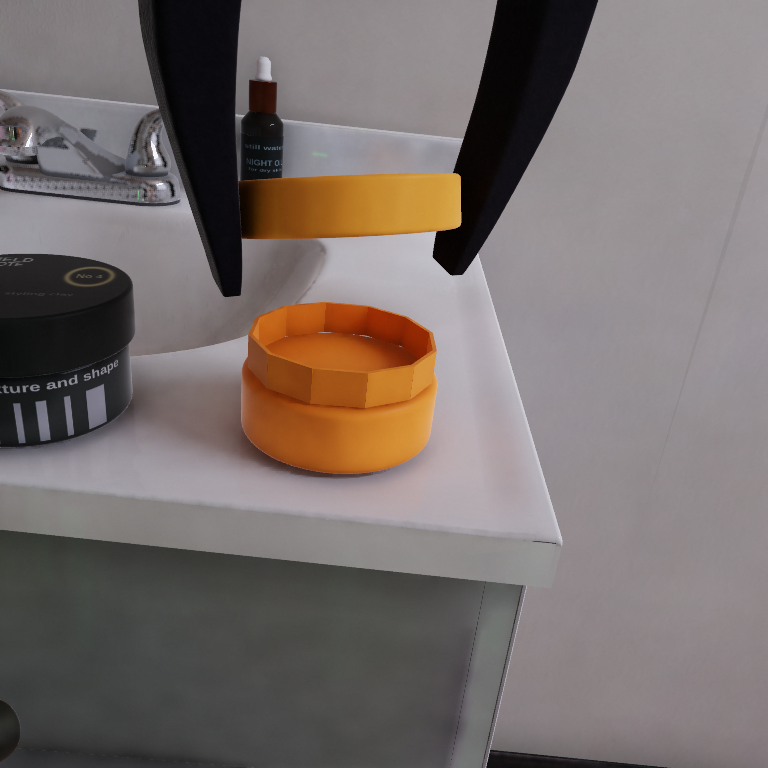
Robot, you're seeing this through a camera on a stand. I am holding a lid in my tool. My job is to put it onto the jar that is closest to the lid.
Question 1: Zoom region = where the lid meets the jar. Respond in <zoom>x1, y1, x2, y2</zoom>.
<zoom>190, 150, 530, 490</zoom>
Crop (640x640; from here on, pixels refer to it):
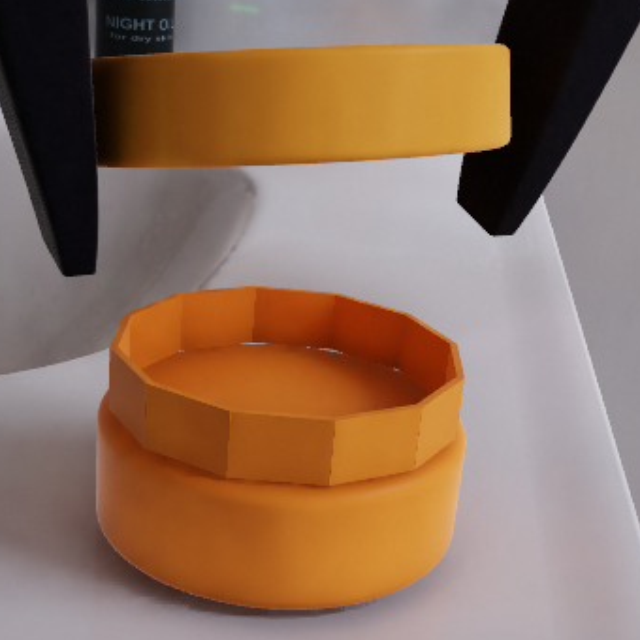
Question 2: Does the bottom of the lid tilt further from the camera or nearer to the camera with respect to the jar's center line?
nearer
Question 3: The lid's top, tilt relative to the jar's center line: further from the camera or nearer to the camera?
further
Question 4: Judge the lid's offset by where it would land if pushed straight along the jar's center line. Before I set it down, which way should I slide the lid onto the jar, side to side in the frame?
Right
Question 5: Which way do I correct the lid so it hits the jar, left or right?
right
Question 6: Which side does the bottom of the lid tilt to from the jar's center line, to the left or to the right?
right
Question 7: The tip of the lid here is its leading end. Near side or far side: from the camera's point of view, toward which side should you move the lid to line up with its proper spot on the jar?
Far side
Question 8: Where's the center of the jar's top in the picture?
(290, 344)
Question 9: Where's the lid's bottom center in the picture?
(292, 152)
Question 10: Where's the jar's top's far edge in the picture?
(293, 285)
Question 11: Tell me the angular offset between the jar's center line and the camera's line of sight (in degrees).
68°
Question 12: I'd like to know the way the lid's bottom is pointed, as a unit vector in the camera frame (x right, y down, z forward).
[0.04, 0.96, 0.26]
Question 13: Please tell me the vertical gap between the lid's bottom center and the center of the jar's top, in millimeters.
38.0 mm
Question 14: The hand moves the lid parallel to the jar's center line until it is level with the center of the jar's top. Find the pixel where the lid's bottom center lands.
(277, 359)
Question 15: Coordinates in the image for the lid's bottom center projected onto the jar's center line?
(305, 143)
